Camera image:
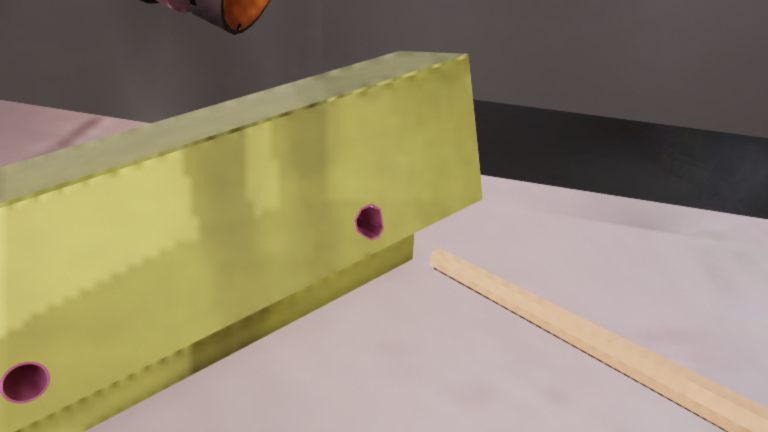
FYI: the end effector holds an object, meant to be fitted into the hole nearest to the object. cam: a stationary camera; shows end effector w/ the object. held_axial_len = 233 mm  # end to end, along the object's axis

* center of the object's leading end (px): (436, 259)
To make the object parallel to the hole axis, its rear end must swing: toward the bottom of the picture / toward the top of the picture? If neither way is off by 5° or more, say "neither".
neither
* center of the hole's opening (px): (369, 223)
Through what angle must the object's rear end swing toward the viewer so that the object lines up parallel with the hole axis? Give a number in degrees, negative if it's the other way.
2
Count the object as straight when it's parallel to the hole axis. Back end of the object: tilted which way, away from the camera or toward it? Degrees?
Away from the camera, 2°
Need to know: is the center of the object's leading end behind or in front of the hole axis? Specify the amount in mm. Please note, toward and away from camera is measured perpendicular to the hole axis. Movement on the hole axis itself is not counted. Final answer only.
5 mm behind
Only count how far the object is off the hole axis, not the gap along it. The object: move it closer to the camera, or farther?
Closer
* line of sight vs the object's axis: 48°
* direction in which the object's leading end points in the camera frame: [-0.60, -0.30, 0.74]
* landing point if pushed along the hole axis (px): (380, 236)
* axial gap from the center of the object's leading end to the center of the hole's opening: 20 mm
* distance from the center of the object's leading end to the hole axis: 5 mm
